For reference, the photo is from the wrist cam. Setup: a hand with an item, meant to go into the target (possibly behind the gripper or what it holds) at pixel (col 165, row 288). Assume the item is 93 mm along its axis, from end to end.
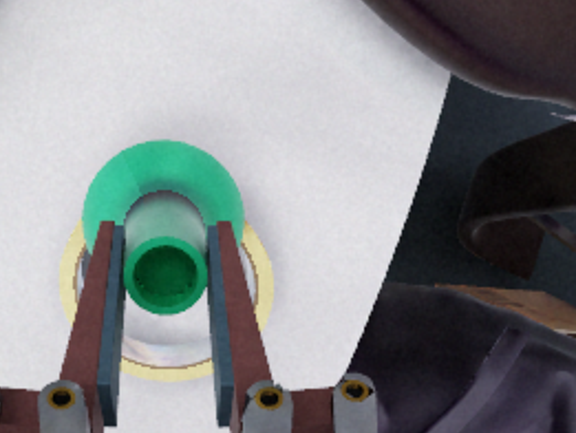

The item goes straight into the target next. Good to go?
Not yet. Tilt the item's rear end 3.7° to the left, pivoting on its leading end. Shift the item 32 mm toward the bottom of the picture. Then slide it straight in.
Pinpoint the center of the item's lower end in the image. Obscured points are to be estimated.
[163, 220]
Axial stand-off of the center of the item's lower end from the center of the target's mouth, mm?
Unclear from this far: about 0 to 14 mm. A closer look would settle it.
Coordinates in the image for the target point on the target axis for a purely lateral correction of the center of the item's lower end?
[165, 291]
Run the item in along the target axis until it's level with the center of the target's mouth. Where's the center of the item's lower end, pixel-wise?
[163, 218]
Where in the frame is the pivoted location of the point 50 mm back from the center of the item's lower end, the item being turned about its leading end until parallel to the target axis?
[155, 246]
